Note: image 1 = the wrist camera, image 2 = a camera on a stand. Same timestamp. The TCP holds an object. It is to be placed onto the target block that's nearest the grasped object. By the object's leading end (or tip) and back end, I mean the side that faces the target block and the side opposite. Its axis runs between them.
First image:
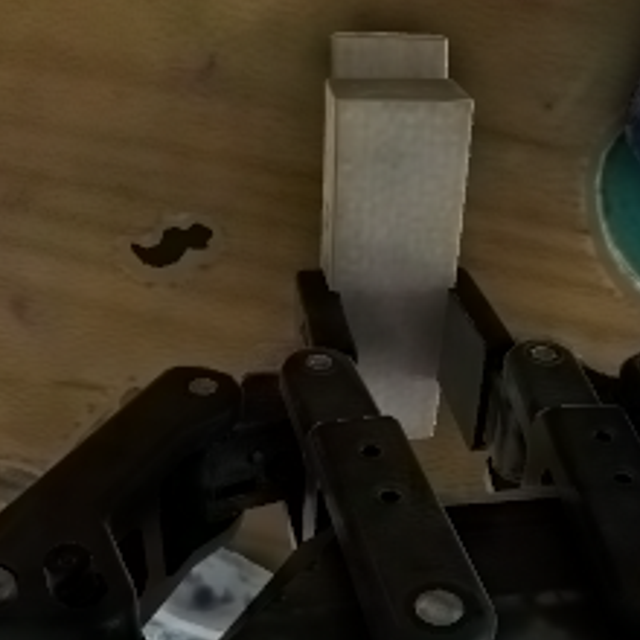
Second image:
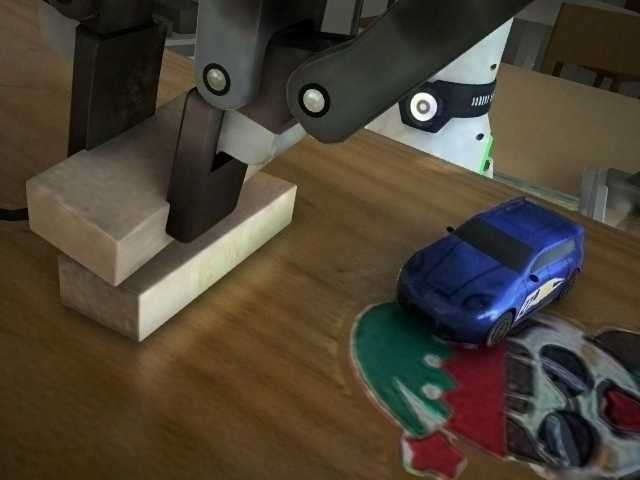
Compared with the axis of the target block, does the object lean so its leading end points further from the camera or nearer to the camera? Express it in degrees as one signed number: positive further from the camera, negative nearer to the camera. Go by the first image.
-10

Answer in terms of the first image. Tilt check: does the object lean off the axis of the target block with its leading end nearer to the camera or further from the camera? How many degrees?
nearer, 10°

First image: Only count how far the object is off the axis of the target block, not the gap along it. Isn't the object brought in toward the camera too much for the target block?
No

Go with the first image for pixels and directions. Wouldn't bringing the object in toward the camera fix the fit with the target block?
Yes

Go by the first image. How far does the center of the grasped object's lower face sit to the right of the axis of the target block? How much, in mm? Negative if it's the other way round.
-0.9

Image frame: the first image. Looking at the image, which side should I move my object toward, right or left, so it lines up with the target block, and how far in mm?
Right, 0.9 mm

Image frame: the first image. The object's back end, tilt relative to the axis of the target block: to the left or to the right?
right
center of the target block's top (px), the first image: (385, 209)
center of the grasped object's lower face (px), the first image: (379, 255)
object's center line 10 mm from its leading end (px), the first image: (389, 278)
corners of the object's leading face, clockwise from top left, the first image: (324, 77), (452, 77), (420, 398), (314, 403)
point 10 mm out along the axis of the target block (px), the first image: (385, 221)
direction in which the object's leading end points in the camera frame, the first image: [-0.01, -0.48, 0.88]
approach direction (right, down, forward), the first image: [0.20, -0.32, 0.93]
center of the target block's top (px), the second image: (196, 214)
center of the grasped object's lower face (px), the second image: (182, 179)
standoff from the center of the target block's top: 12.9 mm
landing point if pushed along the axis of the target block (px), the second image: (179, 221)
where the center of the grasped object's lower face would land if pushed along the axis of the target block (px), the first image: (380, 237)
